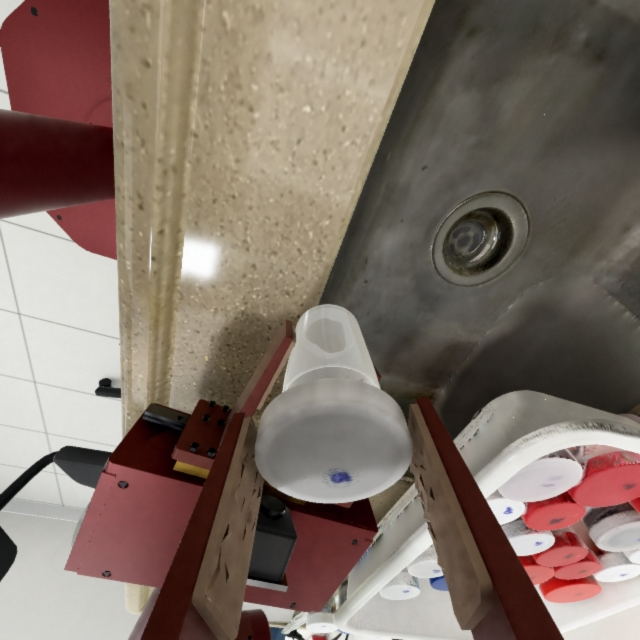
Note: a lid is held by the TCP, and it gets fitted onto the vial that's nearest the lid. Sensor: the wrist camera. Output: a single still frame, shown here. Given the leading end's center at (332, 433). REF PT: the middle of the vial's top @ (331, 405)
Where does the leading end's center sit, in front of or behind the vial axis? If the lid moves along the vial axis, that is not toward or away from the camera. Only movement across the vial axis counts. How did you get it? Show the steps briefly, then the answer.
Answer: Leading end at (332, 433), vial at (331, 405)
Gap along the axis ≈ 21.3 mm
Pushed straight on, it lands at (329, 383)
Its miss has a component of 22.2 px toward the viewer
Scale that way ≈ 1.93 px/mm
Offset = 22.2 / 1.93 = 11.5 mm
=> In front
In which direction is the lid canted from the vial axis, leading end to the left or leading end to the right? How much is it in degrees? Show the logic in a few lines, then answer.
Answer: Leading end at (332, 433)
10 mm back along its center line: (334, 464)
If it were straight, that would be at (333, 465)
The difference has a component of 0.2 px to the right
At about 3.73 px/mm, that's 0.2 / 3.73 = 0.1 mm
Its tail end leans asin(0.1 / 10) = 1° that way, so its leading end points to the left
=> Left, 1°
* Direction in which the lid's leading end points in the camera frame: [-0.01, -0.48, 0.88]
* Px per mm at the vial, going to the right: 2.6
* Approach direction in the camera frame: [-0.01, -0.50, 0.87]
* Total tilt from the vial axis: 1°
